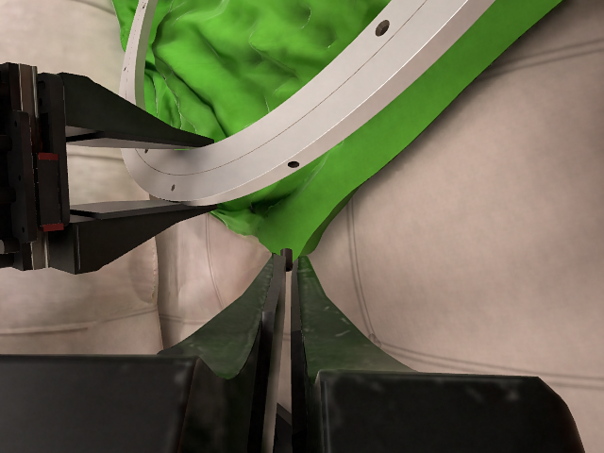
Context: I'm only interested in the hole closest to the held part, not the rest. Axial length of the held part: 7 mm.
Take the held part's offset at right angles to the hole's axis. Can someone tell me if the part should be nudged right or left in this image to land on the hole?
It should be nudged right.

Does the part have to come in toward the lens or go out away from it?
in

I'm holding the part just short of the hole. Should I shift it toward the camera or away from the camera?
I should shift it toward the camera.
